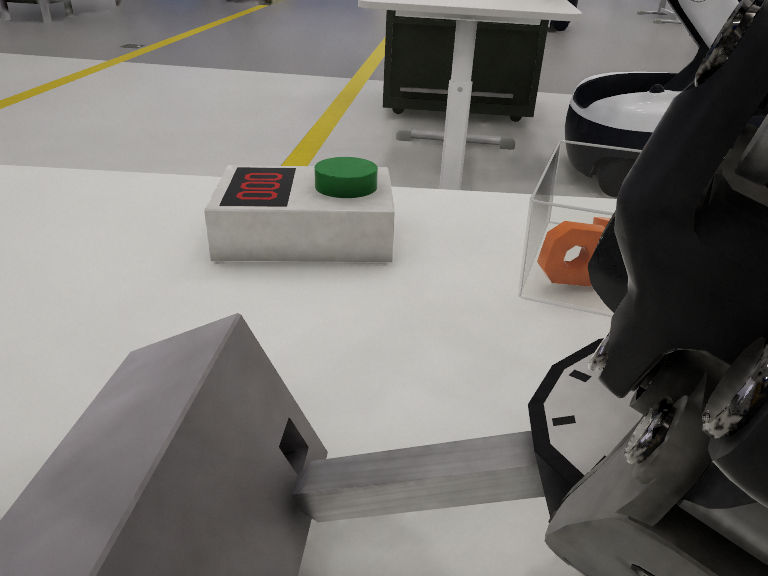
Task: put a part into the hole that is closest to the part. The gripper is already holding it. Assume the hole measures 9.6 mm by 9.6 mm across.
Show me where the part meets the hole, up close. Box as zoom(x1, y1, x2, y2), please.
zoom(240, 316, 500, 576)
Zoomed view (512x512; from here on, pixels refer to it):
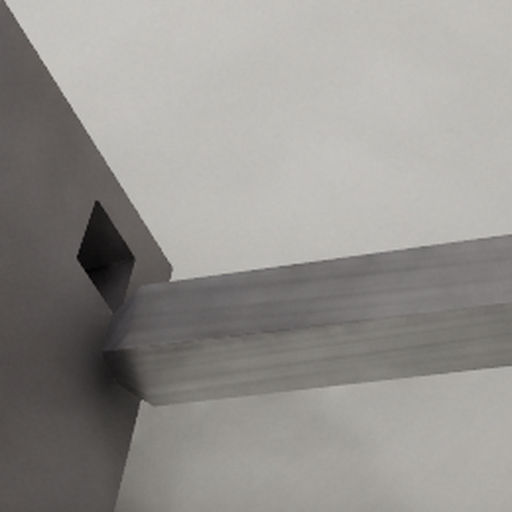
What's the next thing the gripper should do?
Tilt the part's tail end 7° toward the top of the picture and 4° nearer to the camera, pivoting on its leading end. Twist it 3° clockwise, as seen from its tail end. Shift the part 9 mm toward the top of the picture and 4 mm further from the camera. Then push it straight in.
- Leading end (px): (113, 349)
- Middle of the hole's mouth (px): (107, 258)
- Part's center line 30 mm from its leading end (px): (388, 314)
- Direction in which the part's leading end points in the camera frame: [-0.95, 0.19, 0.23]
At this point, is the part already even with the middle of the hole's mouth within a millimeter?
Yes
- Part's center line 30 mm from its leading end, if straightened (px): (375, 281)
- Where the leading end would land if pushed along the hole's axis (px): (109, 350)
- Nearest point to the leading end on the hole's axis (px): (111, 257)
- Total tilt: 8°
